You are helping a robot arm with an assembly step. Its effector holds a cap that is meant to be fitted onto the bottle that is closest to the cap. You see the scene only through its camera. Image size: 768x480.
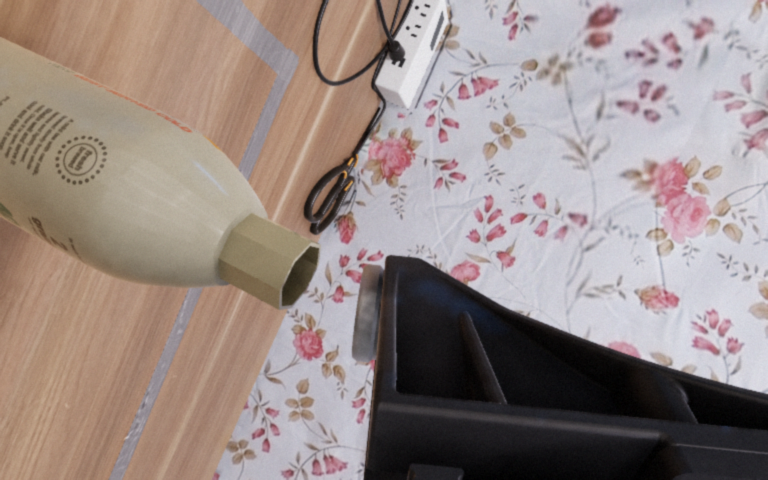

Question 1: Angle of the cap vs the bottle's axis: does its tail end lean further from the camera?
yes
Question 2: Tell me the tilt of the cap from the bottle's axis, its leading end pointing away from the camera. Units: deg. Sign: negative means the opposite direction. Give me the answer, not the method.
-8
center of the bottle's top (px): x=300, y=276
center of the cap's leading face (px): x=358, y=311
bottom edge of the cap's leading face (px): x=351, y=359
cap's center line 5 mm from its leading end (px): x=372, y=313
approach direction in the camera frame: [-0.88, -0.42, 0.21]
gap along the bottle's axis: 24.4 mm
